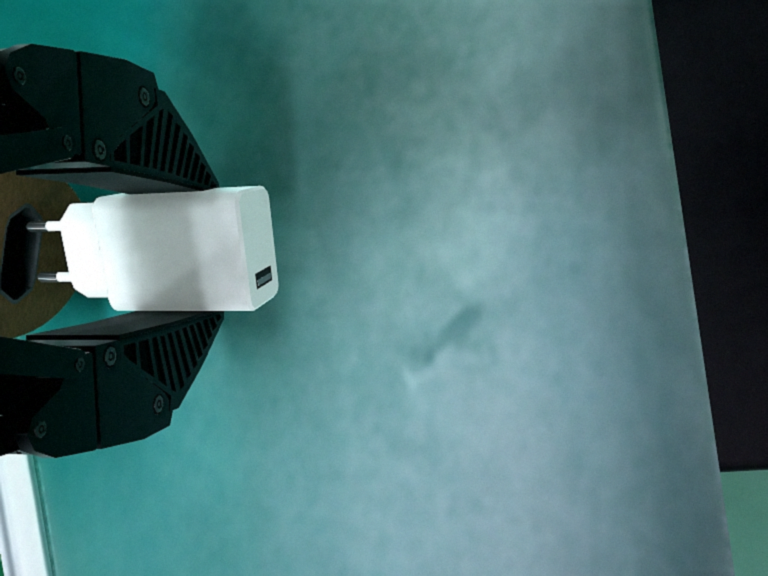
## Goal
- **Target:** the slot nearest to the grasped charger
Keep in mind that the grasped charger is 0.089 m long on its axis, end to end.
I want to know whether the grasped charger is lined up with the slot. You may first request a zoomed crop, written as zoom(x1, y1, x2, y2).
zoom(0, 90, 400, 490)
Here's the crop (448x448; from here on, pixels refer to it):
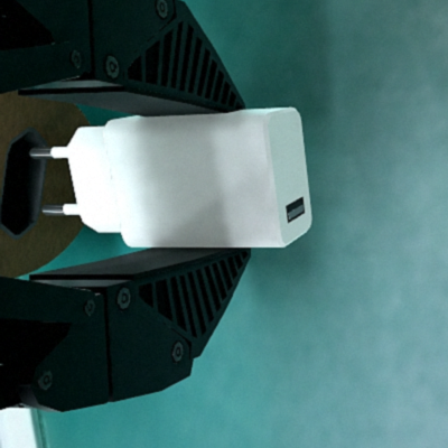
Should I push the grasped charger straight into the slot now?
No. Tilt the grasped charger's back end 15 deg down in the image, pivoting on its leading end. Move the grasped charger 1.9 mm down in the image and 0.5 mm farther from the camera. Then guide it straight in.
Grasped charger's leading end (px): (37,181)
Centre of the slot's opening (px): (23,183)
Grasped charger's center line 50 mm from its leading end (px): (174,178)
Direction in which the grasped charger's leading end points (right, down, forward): [-0.98, 0.01, 0.22]
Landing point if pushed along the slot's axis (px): (24,178)
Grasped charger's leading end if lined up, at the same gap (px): (36,187)
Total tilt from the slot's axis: 15 deg
